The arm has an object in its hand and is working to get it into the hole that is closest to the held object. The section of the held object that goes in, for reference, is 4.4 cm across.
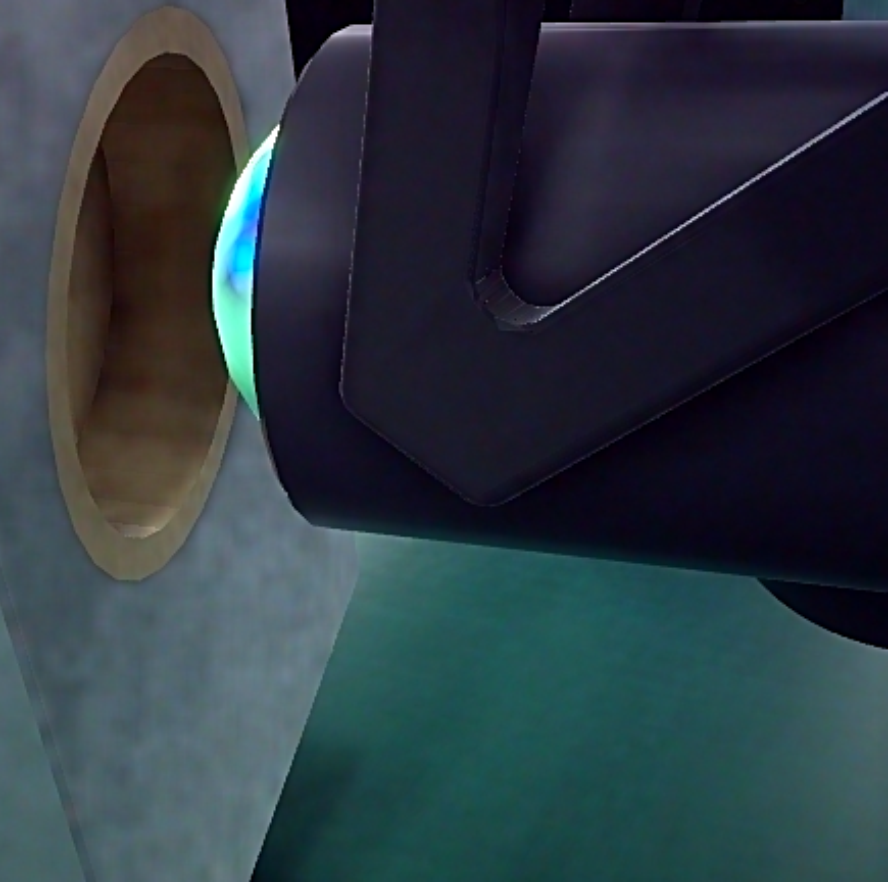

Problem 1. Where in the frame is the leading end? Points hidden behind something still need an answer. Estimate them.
[232, 274]

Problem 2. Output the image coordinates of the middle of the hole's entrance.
[164, 298]

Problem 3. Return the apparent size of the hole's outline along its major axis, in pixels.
486 px

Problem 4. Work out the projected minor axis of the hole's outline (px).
170 px

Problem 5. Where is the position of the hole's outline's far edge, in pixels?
[239, 302]

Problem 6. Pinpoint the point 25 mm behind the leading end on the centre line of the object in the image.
[504, 288]

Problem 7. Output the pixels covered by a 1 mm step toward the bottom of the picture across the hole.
10.7

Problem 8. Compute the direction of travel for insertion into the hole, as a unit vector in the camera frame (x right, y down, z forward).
[-0.92, -0.10, 0.37]

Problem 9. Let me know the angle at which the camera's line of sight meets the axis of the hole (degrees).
69.5 deg

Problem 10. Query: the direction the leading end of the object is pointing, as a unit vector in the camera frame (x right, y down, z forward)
[-0.89, -0.09, 0.44]

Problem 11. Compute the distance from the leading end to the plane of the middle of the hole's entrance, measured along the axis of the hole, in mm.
7.2 mm

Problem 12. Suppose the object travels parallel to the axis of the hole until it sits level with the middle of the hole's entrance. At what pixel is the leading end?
[157, 268]

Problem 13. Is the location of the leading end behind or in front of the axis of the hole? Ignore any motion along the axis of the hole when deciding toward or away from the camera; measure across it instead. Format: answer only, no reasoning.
in front

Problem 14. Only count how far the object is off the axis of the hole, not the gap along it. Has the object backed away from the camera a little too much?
No

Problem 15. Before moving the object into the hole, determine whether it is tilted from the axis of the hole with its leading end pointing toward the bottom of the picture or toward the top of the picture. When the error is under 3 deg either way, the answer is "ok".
ok

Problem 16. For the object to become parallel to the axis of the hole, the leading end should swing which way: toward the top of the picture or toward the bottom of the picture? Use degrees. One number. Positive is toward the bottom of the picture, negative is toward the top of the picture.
-1.0

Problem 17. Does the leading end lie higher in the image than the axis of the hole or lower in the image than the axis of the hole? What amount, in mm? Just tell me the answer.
higher, 2.7 mm

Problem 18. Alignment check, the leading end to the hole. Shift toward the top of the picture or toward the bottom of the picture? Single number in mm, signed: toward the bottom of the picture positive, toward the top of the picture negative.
2.7

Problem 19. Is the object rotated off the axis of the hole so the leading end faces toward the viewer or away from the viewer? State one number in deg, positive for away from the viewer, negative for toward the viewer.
4.0

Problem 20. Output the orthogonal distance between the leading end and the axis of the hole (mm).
3.5 mm

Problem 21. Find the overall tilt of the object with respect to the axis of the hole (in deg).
4.1 deg
